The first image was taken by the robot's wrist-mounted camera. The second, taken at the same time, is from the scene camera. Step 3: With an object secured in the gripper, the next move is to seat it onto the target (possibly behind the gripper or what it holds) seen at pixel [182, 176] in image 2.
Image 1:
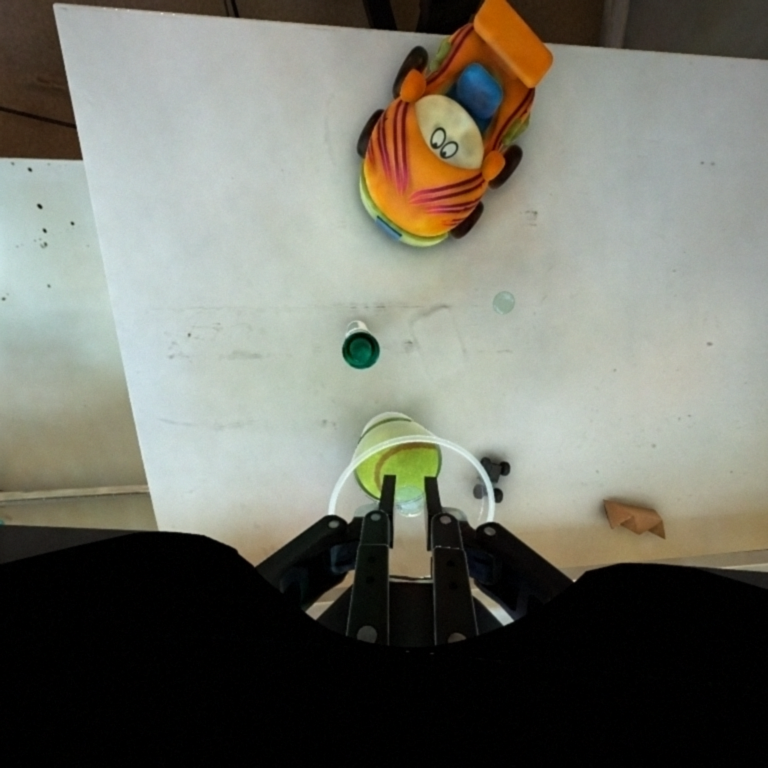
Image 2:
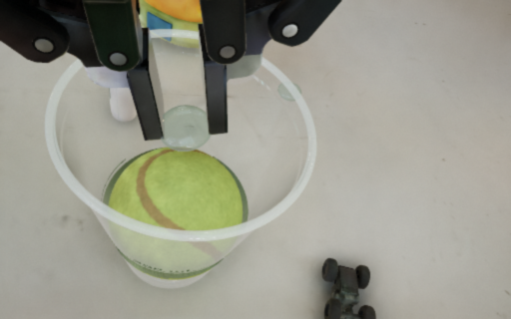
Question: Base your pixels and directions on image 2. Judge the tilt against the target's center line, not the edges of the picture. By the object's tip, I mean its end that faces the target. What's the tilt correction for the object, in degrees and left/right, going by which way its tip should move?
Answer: 10° left
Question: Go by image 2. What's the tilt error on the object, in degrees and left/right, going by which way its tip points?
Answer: 10° right
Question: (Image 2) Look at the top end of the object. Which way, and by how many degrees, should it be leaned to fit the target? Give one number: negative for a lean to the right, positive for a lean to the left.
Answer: -10°
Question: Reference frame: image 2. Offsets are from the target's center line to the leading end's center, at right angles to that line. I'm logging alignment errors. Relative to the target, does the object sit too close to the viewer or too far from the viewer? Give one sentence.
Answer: It sits too far from the viewer.
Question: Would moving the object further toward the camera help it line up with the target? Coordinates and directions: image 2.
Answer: Yes
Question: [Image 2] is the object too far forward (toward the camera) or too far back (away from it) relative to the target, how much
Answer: too far back, 3.4 mm
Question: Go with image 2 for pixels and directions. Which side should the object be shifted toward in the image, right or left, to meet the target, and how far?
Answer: Right, 1.0 mm
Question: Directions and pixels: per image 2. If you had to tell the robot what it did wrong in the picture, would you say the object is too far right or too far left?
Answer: I'd say it's too far left.
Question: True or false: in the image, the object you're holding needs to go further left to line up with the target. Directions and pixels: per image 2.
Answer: False
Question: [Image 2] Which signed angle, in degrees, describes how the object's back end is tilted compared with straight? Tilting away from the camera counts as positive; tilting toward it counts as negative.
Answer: -3°
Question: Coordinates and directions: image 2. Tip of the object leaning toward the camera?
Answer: No
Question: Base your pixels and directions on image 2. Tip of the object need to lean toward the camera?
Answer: Yes
